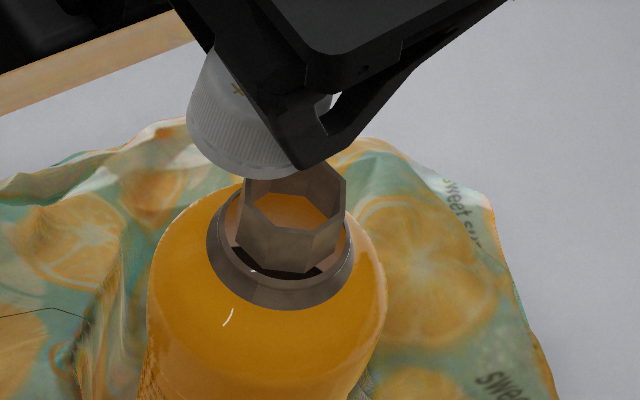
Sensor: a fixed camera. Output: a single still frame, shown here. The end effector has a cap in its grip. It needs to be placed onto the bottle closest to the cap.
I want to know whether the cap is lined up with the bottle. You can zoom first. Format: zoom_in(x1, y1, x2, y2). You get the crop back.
zoom_in(70, 20, 420, 370)
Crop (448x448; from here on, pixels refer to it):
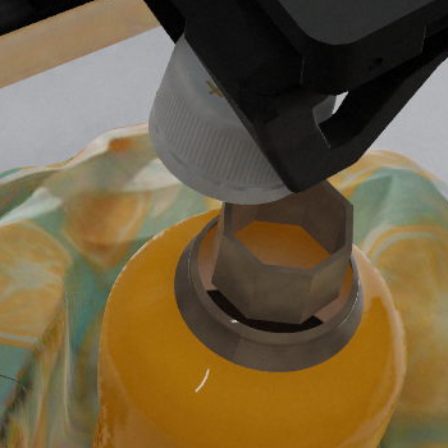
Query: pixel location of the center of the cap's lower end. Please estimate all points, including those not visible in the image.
(232, 139)
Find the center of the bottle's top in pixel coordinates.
(289, 219)
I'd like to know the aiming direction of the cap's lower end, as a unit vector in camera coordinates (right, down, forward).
[-0.25, 0.63, 0.74]
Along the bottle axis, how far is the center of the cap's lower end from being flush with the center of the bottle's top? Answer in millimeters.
16.0 mm
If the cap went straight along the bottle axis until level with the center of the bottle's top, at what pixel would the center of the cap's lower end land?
(219, 190)
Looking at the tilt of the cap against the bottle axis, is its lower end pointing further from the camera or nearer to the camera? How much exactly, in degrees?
6° nearer
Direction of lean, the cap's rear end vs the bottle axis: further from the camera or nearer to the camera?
further
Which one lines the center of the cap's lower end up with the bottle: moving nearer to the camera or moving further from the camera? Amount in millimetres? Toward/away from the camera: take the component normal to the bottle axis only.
2.5 mm nearer
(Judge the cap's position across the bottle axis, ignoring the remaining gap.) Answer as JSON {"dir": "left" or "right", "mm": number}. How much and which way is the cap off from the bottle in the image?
{"dir": "left", "mm": 13.7}
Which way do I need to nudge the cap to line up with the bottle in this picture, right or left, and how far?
Right, 13.7 mm
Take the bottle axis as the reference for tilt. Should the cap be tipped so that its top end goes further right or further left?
left
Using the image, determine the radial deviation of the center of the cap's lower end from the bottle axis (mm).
13.9
